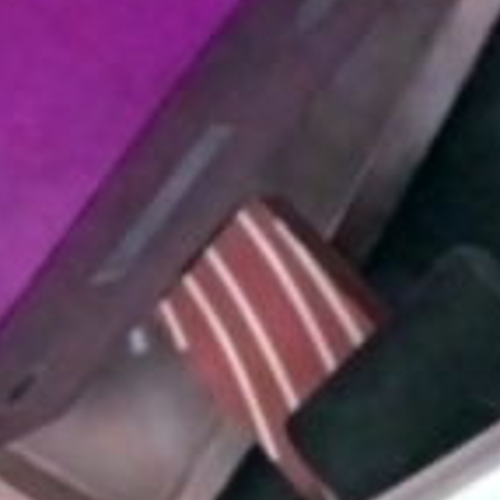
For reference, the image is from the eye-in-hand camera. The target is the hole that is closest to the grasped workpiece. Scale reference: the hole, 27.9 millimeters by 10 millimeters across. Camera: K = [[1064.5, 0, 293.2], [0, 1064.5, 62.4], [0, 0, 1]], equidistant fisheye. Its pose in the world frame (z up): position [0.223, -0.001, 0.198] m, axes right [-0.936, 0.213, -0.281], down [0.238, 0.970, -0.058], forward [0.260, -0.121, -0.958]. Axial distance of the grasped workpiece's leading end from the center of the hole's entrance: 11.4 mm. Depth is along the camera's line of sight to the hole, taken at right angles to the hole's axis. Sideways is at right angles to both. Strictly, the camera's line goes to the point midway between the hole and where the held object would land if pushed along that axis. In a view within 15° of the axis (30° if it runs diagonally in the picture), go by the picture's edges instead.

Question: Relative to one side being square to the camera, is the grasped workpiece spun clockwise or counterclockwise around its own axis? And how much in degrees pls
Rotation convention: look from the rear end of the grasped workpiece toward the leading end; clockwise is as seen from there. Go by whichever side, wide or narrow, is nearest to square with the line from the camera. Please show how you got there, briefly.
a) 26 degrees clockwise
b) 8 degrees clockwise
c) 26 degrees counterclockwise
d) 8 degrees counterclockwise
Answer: Across its leading end, its midline runs from [165, 310] to [268, 192]
Square to the camera, that would run from [149, 308] to [280, 197]
So it's rolled about 26° counterclockwise
=> c

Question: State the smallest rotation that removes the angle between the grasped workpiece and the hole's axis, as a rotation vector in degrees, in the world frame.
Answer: [-7, -5, 5]

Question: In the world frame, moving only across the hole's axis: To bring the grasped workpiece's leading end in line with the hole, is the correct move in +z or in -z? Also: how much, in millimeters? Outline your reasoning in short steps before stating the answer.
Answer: Move down in the image ≈ 0.0 mm, along [0.75, 0.59, 0.32]
Move away from the camera ≈ -0.4 mm, along [0.25, 0.20, -0.95]
z: 0.0 × 0.32 + -0.4 × -0.95 = 0.4 mm
=> +z, 0.4 mm

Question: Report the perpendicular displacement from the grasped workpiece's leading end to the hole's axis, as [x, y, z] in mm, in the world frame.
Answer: [-0.1, -0.1, 0.4]

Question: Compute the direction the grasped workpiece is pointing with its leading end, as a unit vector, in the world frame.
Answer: [0.54, -0.83, -0.14]

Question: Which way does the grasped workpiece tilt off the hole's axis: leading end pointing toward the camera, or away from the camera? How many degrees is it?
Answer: away, 6 degrees

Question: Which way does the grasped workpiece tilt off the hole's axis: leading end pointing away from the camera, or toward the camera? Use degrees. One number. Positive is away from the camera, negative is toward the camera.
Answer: 6

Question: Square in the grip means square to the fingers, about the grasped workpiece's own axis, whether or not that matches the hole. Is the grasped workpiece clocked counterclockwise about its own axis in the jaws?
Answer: yes

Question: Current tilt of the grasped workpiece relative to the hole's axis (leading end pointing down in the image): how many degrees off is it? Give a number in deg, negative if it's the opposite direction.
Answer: -7

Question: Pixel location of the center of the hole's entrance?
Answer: [162, 205]

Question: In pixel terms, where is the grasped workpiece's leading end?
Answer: [215, 253]

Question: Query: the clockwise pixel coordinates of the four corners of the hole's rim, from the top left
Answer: [203, 138], [225, 137], [126, 266], [99, 273]

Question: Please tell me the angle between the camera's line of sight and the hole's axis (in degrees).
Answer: 75 degrees

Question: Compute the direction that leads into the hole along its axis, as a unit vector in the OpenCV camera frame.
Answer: [-0.74, -0.62, 0.26]

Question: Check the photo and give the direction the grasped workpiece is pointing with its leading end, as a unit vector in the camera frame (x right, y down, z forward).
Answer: [-0.64, -0.66, 0.38]

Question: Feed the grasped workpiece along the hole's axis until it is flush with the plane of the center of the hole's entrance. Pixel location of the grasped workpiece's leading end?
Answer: [163, 206]

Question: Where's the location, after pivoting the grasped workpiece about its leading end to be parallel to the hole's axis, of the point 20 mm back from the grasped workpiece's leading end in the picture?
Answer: [310, 338]

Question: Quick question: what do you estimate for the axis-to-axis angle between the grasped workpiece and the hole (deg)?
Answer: 10 degrees
